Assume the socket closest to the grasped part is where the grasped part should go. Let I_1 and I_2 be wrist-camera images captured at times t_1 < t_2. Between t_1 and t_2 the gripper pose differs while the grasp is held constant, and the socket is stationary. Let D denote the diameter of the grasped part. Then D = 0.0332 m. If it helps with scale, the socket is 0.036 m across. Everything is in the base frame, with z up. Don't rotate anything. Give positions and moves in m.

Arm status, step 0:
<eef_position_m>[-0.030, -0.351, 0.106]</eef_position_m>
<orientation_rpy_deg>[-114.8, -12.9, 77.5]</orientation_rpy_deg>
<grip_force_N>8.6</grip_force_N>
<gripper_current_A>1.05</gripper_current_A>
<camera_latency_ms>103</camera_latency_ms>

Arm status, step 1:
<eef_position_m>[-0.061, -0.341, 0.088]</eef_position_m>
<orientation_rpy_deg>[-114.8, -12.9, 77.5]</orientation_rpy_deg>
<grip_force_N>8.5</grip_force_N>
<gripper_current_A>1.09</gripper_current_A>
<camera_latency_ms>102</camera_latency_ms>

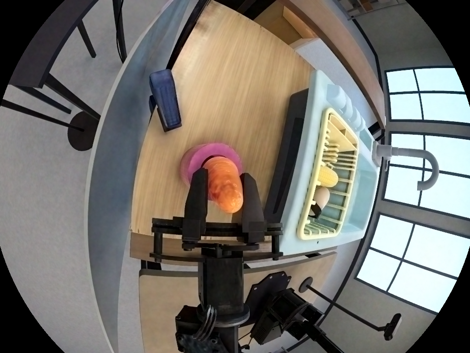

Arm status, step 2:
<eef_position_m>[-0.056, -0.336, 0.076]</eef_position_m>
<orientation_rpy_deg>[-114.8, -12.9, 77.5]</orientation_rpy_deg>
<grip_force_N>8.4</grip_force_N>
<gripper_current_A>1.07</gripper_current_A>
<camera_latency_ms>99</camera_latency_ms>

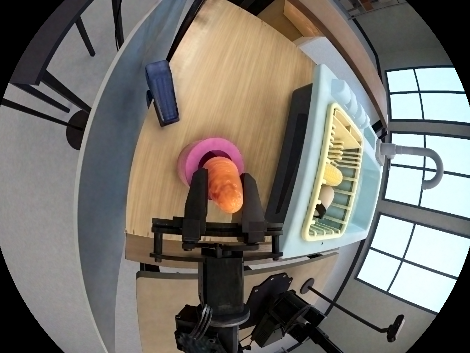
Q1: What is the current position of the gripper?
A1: [-0.056, -0.336, 0.076]
